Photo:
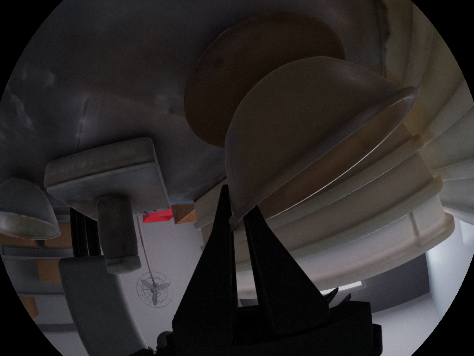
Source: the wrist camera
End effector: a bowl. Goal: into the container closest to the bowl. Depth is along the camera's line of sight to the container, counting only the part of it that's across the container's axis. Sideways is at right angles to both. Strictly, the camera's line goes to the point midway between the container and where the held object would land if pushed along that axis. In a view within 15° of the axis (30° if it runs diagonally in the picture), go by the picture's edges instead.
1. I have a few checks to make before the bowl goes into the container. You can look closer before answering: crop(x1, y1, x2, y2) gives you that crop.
crop(160, 0, 440, 280)
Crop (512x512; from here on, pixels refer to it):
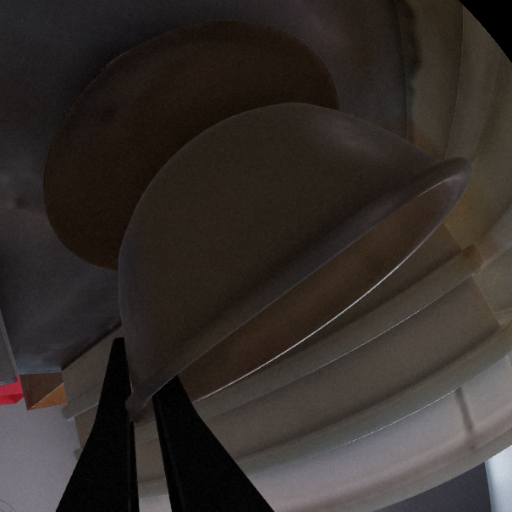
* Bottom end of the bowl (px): [234, 208]
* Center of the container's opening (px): [210, 176]
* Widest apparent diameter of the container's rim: 308 px
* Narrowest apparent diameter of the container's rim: 216 px
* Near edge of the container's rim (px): [115, 62]
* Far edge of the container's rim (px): [249, 235]
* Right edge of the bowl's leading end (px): [321, 143]
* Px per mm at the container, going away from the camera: 1.5
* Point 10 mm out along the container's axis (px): [221, 192]
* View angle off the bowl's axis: 61°
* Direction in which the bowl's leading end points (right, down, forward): [-0.44, -0.83, 0.35]
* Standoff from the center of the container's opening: 1.32 cm
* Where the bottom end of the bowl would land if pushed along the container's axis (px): [220, 187]
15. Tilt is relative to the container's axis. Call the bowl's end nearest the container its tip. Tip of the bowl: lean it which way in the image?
Right
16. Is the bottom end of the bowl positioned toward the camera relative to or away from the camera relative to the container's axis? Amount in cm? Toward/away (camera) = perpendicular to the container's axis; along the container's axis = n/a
Away, 1.04 cm
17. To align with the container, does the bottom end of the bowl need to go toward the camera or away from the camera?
Toward
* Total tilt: 7°
